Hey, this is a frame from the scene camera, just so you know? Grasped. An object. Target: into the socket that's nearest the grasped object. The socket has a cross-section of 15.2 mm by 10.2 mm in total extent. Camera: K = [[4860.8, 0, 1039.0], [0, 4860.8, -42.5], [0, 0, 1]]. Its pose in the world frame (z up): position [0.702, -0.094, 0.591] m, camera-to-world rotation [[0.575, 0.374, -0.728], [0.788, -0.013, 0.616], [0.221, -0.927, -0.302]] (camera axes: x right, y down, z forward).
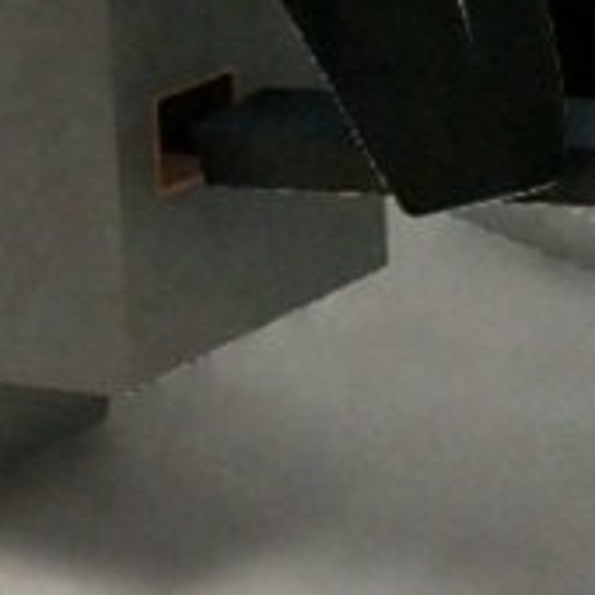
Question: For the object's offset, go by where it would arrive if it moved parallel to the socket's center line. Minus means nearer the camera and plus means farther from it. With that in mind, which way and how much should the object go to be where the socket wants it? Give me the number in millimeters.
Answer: +2.2 mm

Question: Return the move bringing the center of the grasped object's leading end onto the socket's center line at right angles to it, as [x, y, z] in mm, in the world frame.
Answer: [-1.0, 1.9, -0.3]

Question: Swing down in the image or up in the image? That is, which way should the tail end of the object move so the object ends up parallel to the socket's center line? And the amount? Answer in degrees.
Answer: Down, 2 deg

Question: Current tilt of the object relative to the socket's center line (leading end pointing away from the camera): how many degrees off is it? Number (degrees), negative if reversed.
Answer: 16

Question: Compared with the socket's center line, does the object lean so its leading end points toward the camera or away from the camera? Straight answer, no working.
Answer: Away

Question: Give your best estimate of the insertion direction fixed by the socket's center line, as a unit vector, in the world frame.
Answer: [-0.84, -0.48, -0.26]

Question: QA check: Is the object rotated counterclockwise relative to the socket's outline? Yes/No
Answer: Yes

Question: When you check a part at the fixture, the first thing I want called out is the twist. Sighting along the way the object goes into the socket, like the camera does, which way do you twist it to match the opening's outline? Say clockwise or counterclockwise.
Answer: clockwise

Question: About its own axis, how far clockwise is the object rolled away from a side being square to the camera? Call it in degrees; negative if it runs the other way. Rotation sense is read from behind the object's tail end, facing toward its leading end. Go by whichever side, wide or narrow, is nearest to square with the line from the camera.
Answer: -26

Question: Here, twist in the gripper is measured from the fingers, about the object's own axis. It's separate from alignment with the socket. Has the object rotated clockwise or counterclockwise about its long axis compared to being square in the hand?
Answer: Counterclockwise

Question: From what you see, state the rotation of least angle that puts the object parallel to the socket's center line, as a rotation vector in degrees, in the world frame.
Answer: [-7, 4, 14]

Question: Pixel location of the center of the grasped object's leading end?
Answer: [234, 136]

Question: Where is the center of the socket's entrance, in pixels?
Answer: [197, 130]

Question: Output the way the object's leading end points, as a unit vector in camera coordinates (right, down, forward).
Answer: [-0.78, -0.01, 0.63]

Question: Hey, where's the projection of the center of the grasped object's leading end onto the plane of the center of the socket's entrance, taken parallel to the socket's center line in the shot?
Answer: [186, 131]
